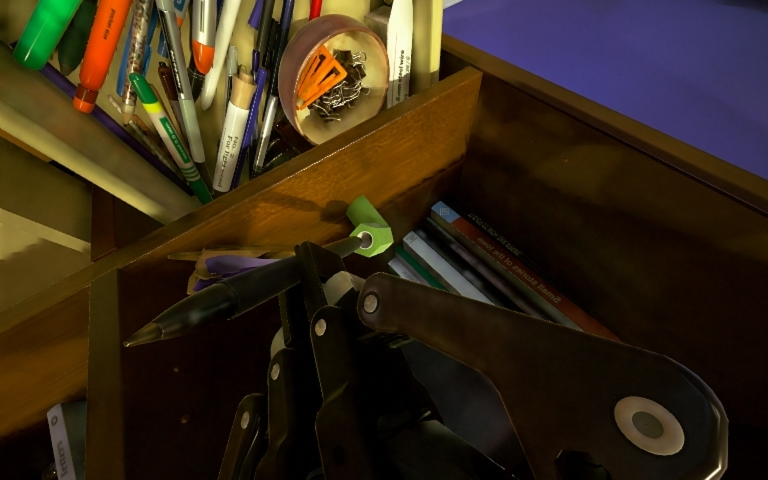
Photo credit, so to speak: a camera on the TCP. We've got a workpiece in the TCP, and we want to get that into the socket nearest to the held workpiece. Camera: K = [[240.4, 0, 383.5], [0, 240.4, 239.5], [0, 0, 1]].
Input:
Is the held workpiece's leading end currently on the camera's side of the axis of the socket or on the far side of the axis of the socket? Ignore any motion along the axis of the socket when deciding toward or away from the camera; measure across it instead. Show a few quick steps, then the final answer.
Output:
Leading end at (358, 241), socket at (364, 240)
Gap along the axis ≈ 8.0 mm
Pushed straight in, it lands at (362, 240)
Its miss has a component of 2.0 px away from the camera
Scale that way ≈ 1.17 px/mm
Offset = 2.0 / 1.17 = 1.7 mm
Answer: far side
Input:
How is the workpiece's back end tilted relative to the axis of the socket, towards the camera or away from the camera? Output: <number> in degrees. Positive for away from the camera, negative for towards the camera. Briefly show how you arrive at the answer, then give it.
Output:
If it were straight, the workpiece would be seen about 23° from end-on
It's seen about 20° from end-on
Its back end leans 23 - 20 = 3° towards the camera, so its leading end points away from the camera
Answer: -3
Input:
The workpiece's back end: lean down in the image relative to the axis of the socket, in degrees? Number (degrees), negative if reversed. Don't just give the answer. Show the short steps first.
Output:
Leading end at (358, 241)
50 mm back along its center line: (330, 253)
If it were straight, that would be at (324, 246)
The difference has a component of 7.4 px down in the image
At about 1.78 px/mm, that's 7.4 / 1.78 = 4.2 mm
Its back end leans asin(4.2 / 50) = 5° that way, so its leading end points up in the image
Answer: 5
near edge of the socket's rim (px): (372, 238)
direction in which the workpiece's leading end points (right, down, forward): [0.21, -0.13, 0.97]
